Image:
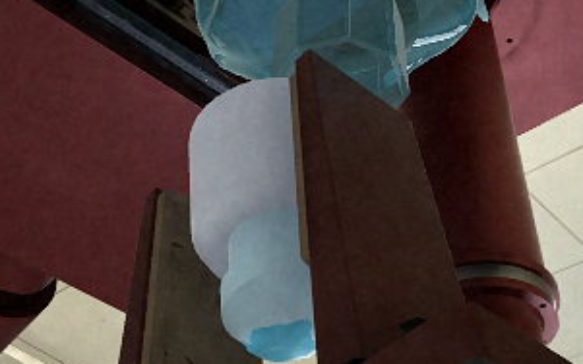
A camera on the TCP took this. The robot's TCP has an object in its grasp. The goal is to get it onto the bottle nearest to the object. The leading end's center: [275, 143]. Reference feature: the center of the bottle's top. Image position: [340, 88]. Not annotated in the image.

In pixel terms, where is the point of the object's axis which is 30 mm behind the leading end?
[291, 280]
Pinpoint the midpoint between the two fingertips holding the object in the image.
[273, 164]
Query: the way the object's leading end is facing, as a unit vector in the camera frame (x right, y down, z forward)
[-0.07, -0.63, 0.78]
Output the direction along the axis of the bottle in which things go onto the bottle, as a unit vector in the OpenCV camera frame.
[0.06, -0.65, 0.76]
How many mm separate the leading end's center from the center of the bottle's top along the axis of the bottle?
11.8 mm
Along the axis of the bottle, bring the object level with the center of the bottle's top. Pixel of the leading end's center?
[278, 97]
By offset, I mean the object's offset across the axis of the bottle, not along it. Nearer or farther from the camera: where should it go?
nearer
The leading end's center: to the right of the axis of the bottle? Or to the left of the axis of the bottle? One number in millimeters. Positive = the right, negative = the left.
-11.6
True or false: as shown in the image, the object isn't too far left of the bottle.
False
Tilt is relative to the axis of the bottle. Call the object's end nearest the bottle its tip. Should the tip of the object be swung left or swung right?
It should be swung right.
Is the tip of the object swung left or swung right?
It's swung left.
